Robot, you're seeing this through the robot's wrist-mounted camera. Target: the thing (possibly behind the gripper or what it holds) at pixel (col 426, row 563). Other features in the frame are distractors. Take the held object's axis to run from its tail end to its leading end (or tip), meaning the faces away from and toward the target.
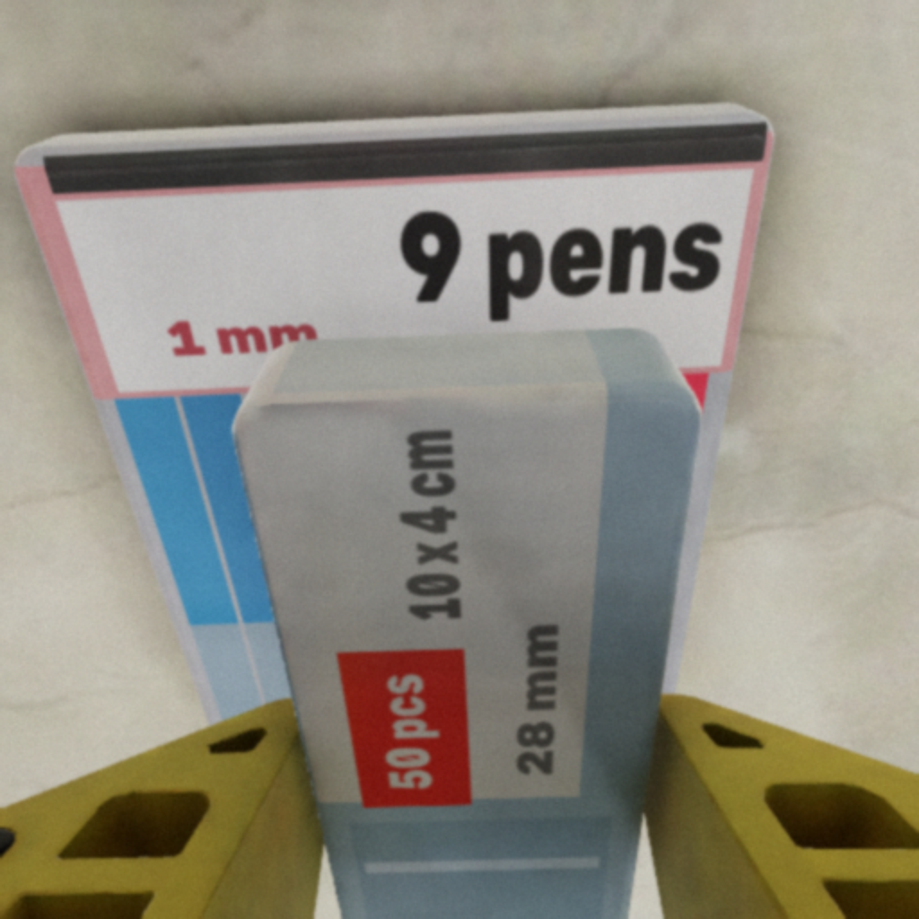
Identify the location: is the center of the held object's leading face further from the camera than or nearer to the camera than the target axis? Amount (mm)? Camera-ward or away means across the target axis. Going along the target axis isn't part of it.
8.5 mm nearer

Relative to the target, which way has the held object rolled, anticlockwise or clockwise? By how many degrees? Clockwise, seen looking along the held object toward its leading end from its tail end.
0°

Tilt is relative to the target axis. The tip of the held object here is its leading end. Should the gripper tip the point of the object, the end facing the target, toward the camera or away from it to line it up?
Toward the camera

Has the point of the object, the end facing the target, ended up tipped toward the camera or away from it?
Away from it

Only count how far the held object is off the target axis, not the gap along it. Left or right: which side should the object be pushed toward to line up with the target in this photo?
left

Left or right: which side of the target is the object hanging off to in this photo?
right
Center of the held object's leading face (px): [477, 699]
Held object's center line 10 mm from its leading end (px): [479, 767]
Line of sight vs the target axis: 41°

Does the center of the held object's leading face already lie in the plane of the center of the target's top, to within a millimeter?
No
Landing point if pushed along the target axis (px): [470, 524]
